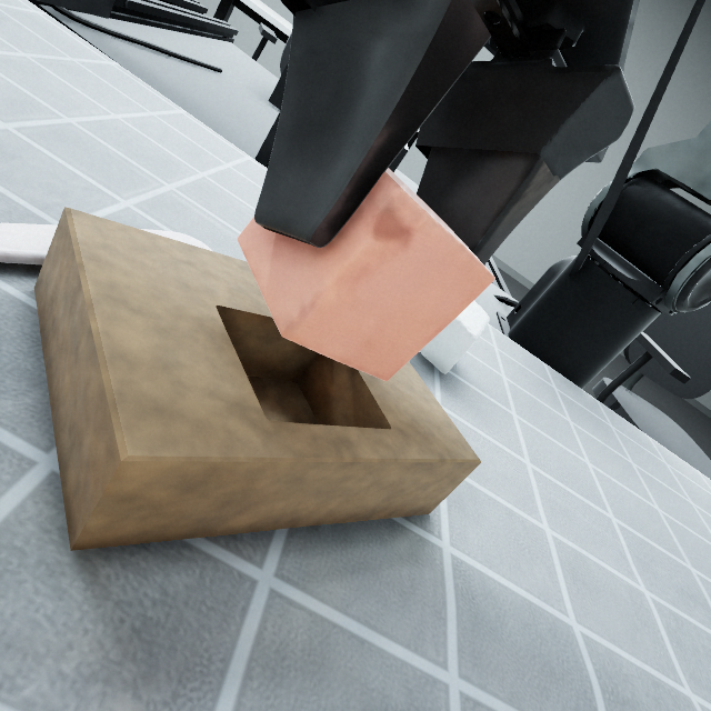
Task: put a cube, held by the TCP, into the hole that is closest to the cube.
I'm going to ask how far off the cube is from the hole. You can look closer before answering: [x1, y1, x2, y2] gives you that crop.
[110, 110, 540, 540]
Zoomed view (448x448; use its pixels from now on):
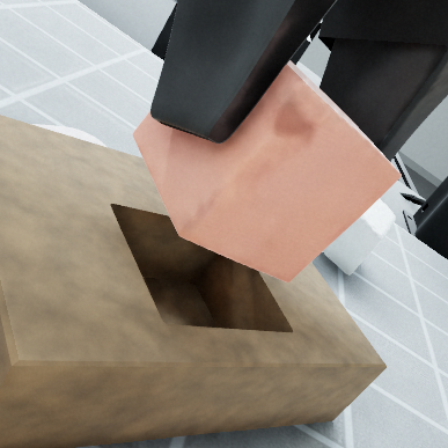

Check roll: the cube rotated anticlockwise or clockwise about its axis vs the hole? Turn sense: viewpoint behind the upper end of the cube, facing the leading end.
clockwise

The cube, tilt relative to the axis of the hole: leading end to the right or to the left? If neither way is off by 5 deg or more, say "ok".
left

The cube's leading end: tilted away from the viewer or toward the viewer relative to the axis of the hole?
toward

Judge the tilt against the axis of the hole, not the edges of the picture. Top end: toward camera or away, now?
away

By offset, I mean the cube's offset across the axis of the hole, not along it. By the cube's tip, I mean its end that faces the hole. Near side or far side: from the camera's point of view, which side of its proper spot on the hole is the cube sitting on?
Far side

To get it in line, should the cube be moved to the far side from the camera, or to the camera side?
To the camera side, 1 mm.
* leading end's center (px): x=212, y=211
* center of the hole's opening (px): x=204, y=268
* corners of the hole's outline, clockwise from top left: x=108, y=202, x=232, y=230, x=297, y=333, x=163, y=324
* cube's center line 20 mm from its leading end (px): x=272, y=146
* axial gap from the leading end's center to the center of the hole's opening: 13 mm
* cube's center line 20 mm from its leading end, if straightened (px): x=260, y=139
